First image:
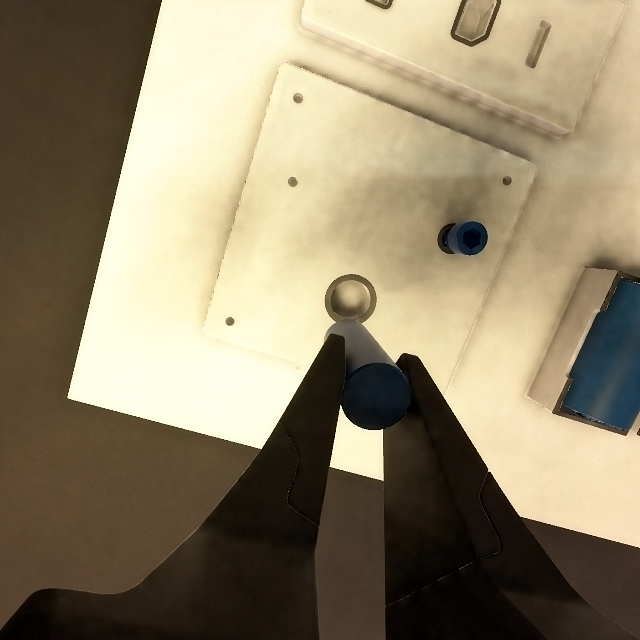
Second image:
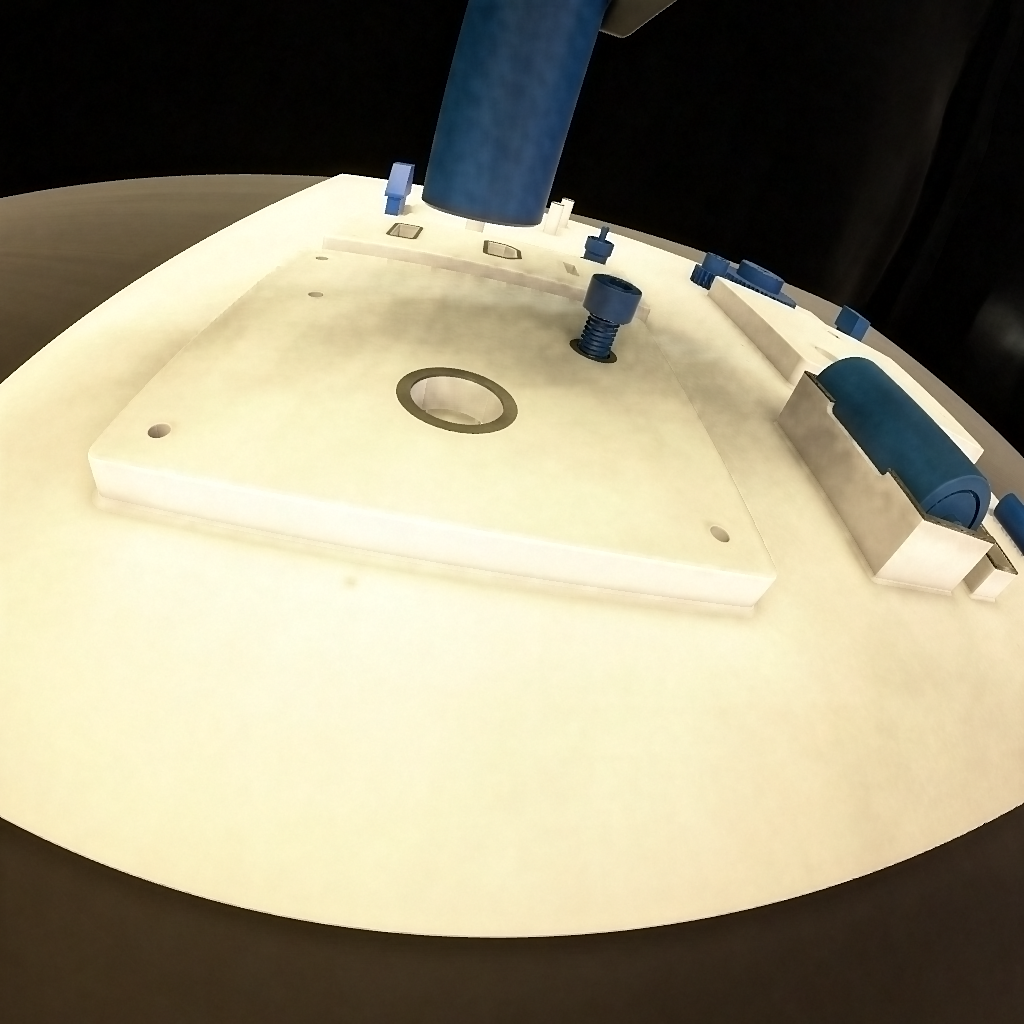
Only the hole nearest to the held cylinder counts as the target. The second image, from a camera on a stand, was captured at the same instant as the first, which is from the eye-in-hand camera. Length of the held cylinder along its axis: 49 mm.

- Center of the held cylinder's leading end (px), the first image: [346, 342]
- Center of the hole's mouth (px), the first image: [350, 300]
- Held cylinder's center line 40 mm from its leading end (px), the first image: [368, 383]
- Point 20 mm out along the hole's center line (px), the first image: [359, 309]
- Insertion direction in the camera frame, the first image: [-0.08, -0.21, 0.97]
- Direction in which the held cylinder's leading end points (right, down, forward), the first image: [-0.07, -0.20, 0.98]
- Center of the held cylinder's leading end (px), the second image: [481, 211]
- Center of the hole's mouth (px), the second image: [457, 397]
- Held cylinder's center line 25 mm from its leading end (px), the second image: [527, 35]
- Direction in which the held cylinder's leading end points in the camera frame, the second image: [-0.24, 0.72, 0.65]
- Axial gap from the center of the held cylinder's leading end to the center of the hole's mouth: 35 mm
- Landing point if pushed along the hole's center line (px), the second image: [431, 424]
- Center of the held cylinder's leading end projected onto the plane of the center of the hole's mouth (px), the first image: [334, 320]

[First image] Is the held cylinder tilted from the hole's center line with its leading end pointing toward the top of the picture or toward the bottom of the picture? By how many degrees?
0°

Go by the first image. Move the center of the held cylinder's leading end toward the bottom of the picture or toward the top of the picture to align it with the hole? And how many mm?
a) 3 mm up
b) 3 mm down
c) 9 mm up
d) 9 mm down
c

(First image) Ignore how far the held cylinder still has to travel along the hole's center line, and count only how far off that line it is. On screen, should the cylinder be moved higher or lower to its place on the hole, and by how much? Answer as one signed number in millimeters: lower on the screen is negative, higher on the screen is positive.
+9 mm

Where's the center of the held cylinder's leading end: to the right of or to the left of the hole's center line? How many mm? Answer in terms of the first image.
Left, 7 mm

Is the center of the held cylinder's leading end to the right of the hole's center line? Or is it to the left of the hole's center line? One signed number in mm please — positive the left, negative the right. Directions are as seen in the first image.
7

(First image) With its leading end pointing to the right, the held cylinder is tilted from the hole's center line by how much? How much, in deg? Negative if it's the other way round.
1

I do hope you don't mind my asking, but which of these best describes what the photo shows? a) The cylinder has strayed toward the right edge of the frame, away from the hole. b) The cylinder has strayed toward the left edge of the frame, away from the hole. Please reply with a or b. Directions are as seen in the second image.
b
